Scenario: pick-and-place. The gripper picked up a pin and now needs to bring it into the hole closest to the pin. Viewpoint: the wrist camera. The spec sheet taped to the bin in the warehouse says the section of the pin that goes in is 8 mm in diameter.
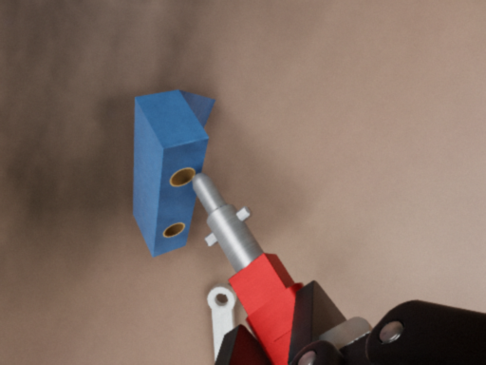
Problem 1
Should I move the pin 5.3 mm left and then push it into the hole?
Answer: No. Tilt the pin's back end 4 degrees towards the camera, pivoting on its leading end. Then make that move, and push it straight in.
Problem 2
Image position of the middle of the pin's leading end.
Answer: [198, 176]
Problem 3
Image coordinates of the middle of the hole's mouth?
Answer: [182, 177]
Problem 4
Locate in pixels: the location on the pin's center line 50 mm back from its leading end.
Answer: [266, 289]
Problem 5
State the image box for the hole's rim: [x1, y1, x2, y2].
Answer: [171, 168, 193, 185]
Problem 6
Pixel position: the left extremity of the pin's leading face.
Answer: [190, 181]
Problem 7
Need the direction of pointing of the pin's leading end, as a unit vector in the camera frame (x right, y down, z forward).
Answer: [-0.50, -0.76, 0.41]
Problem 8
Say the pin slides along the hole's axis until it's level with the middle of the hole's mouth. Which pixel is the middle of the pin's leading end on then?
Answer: [194, 171]
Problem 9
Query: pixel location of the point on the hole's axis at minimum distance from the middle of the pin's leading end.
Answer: [185, 183]
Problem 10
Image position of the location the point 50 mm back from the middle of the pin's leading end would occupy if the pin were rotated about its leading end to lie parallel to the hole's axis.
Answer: [263, 288]
